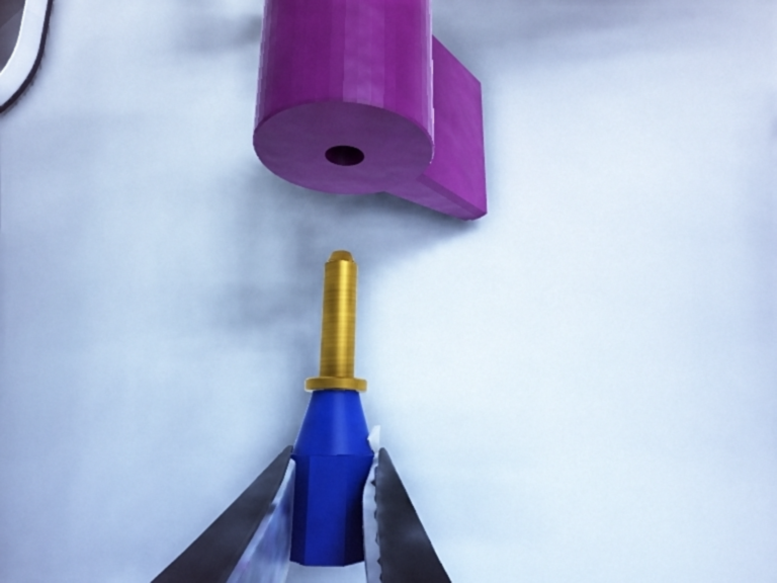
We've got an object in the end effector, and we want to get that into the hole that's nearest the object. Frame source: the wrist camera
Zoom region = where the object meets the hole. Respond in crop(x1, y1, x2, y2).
crop(120, 140, 470, 490)
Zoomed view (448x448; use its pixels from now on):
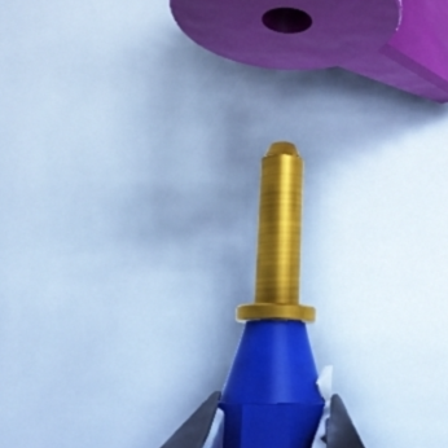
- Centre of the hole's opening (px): (287, 20)
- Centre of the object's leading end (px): (283, 144)
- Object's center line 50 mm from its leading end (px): (271, 425)
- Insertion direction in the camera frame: [0.00, -0.97, 0.25]
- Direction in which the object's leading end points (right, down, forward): [0.01, -0.96, 0.27]
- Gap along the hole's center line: 17 mm
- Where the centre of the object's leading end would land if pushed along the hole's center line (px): (285, 61)
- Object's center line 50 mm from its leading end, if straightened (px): (274, 424)
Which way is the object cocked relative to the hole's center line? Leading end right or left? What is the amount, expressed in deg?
Right, 1°
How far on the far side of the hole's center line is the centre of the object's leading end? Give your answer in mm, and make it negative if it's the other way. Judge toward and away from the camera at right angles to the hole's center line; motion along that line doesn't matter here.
+16
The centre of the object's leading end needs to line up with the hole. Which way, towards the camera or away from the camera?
Towards
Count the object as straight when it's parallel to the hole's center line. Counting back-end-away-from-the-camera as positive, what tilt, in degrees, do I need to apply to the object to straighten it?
2 degrees
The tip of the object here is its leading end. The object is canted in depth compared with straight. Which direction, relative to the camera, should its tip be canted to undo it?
Toward the camera
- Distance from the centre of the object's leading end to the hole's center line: 16 mm
